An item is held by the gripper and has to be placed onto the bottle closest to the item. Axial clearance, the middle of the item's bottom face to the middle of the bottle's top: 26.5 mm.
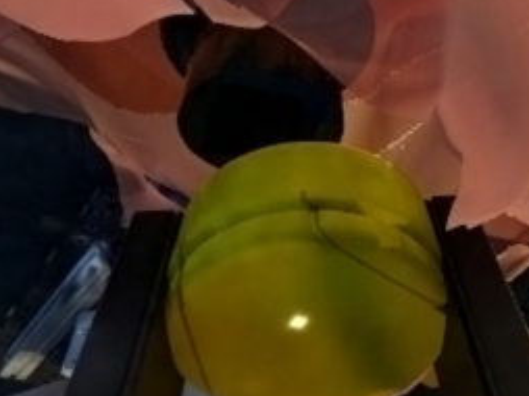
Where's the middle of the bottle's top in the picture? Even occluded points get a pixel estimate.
[261, 128]
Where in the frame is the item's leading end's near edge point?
[315, 141]
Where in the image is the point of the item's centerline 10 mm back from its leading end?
[308, 294]
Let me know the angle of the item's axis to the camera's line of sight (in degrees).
46.2
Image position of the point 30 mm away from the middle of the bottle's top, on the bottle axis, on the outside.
[250, 274]
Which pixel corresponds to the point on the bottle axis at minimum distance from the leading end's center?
[252, 253]
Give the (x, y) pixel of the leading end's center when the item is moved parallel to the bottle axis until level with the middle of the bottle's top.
[307, 117]
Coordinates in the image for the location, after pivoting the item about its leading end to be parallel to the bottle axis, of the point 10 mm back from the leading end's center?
[308, 304]
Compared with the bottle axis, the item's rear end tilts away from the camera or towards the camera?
Towards
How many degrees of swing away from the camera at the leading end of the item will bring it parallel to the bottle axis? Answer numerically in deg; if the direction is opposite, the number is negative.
-14.7
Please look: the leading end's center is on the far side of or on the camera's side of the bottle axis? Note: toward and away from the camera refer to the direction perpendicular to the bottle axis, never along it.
Camera's side
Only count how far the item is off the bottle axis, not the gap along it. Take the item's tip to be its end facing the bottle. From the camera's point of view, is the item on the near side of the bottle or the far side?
The near side.
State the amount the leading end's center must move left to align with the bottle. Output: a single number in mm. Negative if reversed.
8.9
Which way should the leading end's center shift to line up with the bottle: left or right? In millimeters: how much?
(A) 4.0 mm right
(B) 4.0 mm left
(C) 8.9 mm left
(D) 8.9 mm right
C
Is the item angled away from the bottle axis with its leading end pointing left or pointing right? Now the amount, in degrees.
0.4 degrees right
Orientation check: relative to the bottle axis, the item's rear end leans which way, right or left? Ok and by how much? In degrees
0.4 degrees left
